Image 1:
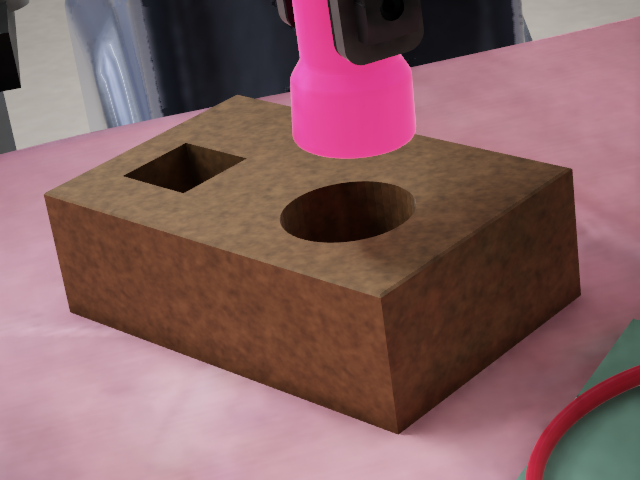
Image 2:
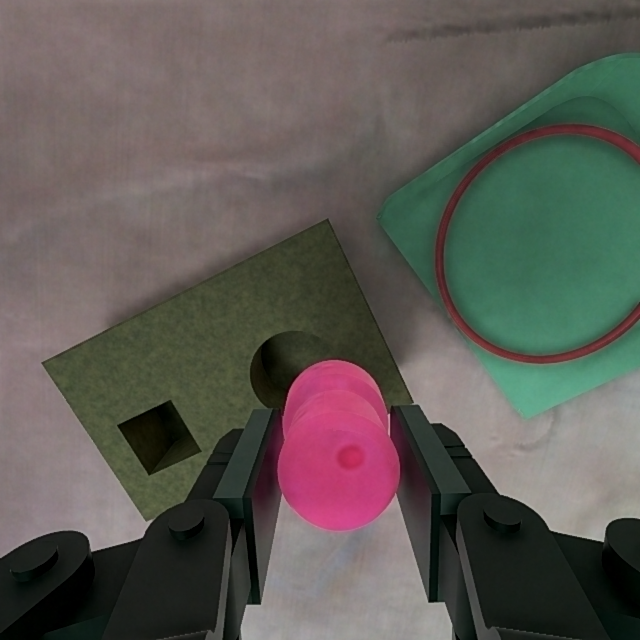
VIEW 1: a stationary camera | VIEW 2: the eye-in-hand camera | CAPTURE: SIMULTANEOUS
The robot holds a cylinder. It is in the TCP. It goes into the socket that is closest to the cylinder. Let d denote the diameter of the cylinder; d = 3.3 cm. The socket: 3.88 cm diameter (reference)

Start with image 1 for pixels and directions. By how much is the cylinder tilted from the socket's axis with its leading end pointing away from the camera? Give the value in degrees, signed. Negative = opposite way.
-2

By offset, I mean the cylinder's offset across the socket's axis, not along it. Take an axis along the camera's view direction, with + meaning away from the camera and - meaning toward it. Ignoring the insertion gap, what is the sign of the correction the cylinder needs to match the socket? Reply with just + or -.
+

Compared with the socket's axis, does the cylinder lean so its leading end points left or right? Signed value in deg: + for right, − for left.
-4
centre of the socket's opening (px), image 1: [347, 210]
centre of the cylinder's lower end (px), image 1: [354, 138]
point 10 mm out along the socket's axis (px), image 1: [343, 178]
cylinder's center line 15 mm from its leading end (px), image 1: [351, 85]
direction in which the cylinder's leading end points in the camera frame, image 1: [0.07, 0.91, 0.41]
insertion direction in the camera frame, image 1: [0.13, 0.89, 0.44]
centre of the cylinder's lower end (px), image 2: [334, 404]
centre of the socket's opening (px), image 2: [295, 375]
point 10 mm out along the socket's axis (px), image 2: [293, 383]
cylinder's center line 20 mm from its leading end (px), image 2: [335, 428]
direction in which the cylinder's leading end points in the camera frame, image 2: [0.02, -0.12, 0.99]
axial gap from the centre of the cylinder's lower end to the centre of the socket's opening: 28.1 mm
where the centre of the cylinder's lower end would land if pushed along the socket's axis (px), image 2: [331, 377]
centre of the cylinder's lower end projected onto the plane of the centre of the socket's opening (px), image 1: [366, 231]

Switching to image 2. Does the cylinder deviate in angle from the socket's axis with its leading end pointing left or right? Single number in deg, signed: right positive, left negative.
1
